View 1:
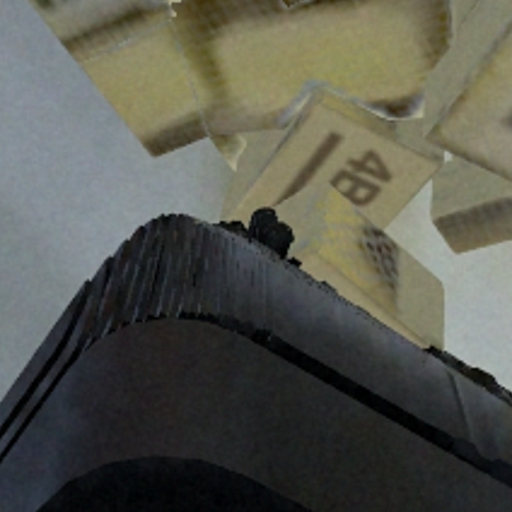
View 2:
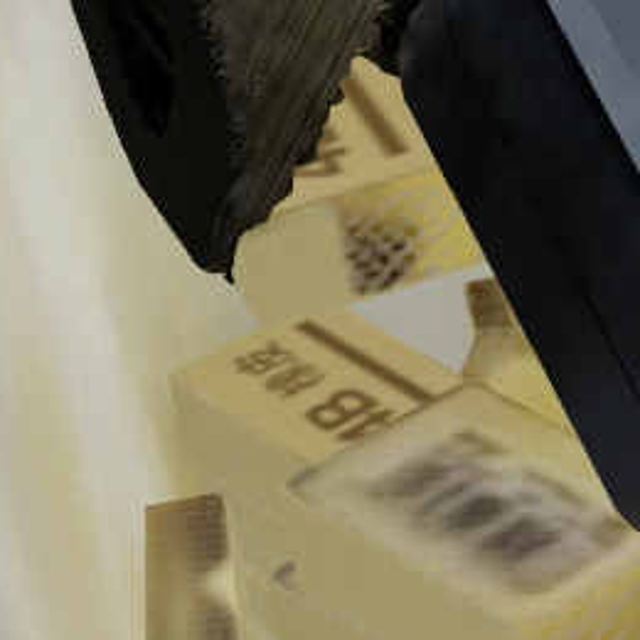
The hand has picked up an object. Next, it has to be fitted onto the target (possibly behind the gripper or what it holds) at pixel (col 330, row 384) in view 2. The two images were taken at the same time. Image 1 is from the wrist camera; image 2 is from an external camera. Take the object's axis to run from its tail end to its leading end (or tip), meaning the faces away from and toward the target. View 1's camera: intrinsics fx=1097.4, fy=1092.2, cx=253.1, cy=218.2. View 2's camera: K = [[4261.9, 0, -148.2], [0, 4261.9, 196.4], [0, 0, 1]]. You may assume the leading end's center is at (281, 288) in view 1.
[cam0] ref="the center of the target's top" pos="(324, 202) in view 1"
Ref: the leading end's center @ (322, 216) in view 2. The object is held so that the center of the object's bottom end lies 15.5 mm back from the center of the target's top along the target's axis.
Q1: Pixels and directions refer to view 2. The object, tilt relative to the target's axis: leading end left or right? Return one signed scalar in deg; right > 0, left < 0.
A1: 0
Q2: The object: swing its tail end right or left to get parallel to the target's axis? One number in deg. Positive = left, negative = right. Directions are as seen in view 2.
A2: 0
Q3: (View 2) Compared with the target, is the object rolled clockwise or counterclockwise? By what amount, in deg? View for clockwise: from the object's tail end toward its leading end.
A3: 18 degrees clockwise
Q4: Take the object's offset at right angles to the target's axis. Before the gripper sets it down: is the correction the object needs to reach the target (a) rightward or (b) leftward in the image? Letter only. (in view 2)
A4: b
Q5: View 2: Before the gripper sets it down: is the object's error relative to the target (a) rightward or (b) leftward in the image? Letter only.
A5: a
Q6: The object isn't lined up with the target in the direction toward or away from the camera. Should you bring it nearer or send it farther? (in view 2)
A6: Nearer
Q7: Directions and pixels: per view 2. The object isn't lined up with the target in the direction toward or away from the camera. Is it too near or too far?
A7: Too far
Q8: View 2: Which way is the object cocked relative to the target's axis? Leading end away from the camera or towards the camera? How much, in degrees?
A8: 1 degree away
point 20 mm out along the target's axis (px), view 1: (308, 323)
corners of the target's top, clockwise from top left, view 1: (315, 98), (448, 164), (332, 290), (212, 236)
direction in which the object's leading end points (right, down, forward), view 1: [0.13, -0.70, 0.71]
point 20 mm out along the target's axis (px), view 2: (291, 194)
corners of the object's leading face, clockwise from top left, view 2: (161, 171), (378, 104), (495, 264), (261, 338)
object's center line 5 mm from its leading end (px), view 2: (312, 168)
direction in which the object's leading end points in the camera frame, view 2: [0.23, 0.85, 0.48]
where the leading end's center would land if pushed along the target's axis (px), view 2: (352, 363)
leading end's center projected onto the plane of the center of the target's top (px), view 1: (296, 197)
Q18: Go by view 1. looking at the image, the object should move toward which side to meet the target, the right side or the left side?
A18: the right side
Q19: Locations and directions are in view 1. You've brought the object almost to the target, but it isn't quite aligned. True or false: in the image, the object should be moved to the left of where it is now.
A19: False
